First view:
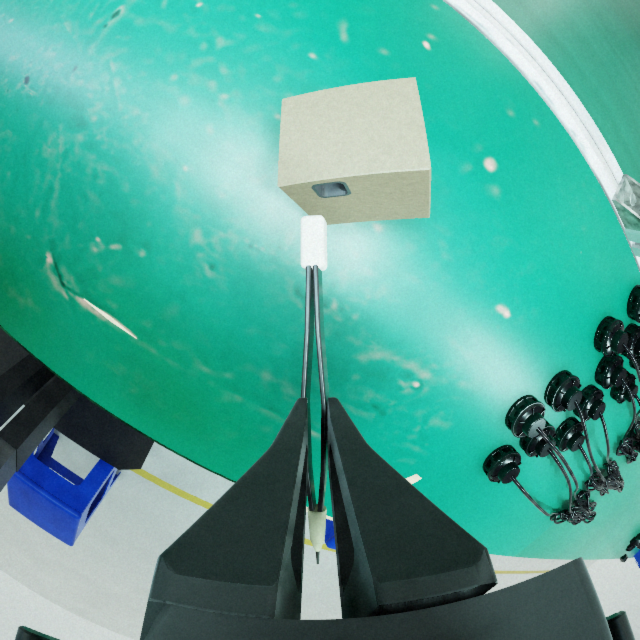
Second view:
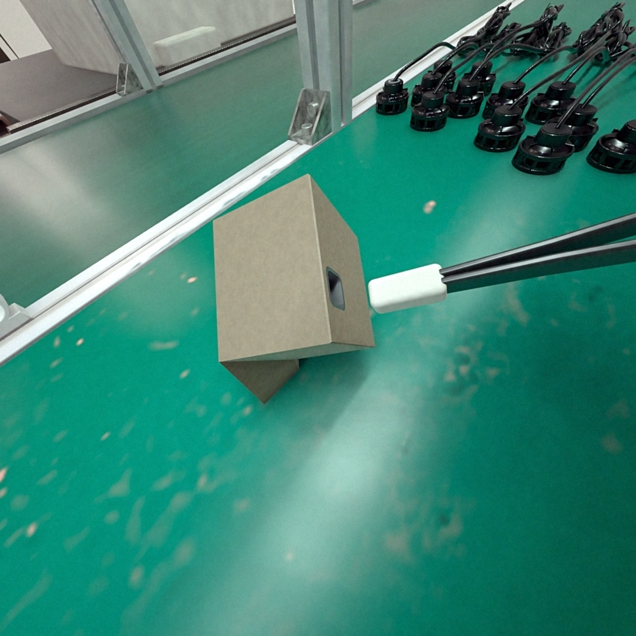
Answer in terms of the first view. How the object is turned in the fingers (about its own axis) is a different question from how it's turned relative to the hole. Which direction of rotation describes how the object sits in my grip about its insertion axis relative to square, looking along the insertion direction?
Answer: Counterclockwise
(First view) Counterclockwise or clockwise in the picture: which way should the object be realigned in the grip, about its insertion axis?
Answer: clockwise
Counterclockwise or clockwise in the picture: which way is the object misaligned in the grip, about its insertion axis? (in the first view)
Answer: counterclockwise
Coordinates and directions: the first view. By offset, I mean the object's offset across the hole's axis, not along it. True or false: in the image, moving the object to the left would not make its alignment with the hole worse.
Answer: False
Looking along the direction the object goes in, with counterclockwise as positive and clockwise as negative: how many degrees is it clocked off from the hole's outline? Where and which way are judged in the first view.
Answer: -8°
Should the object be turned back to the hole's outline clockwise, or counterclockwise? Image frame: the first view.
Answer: counterclockwise
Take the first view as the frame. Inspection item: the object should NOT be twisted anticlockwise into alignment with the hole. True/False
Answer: False
